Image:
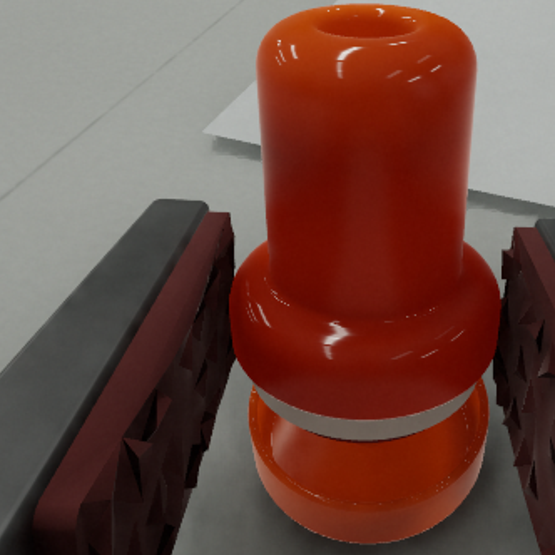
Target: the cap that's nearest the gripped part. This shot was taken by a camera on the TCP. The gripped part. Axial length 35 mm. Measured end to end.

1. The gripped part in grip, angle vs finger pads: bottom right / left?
right

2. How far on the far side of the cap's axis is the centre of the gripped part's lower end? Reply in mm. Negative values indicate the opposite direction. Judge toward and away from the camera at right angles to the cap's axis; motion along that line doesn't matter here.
0.4

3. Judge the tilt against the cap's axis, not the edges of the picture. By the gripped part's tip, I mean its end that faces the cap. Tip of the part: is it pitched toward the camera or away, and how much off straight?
Toward, 10°

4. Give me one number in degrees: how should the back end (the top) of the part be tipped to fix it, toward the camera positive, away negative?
+10°
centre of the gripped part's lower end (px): [364, 370]
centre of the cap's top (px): [368, 398]
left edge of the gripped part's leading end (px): [256, 370]
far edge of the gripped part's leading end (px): [364, 306]
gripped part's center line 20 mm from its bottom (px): [366, 195]
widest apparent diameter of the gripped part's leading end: 217 px
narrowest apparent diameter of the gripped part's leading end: 144 px
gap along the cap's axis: 4.1 mm
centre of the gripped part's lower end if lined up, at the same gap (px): [368, 373]
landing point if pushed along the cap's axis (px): [365, 395]
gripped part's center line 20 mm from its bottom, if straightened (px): [362, 217]
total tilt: 10°
